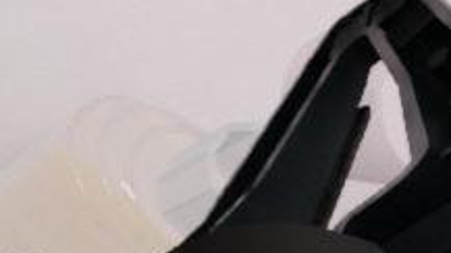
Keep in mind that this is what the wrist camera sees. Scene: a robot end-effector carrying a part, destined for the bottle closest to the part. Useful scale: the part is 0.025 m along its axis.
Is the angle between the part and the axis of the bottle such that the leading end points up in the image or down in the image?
up

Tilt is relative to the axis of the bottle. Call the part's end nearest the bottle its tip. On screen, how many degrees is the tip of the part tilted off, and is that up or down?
14°, up

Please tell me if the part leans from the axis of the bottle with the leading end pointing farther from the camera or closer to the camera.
farther

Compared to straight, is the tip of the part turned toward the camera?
No

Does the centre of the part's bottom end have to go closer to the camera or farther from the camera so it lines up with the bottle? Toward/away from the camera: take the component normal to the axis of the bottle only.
farther

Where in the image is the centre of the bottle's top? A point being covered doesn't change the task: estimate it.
(250, 167)

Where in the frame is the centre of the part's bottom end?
(346, 102)

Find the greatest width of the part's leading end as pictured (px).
151 px

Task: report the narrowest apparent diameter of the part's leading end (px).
128 px

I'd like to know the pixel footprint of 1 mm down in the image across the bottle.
6.0

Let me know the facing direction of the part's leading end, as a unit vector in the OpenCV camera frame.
[-0.54, 0.05, 0.84]

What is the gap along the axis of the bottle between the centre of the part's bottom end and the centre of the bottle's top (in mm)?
36.4 mm

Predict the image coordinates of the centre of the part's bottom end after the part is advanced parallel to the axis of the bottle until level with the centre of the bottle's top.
(223, 168)

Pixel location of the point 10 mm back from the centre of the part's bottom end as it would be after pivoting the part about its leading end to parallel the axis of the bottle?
(388, 80)
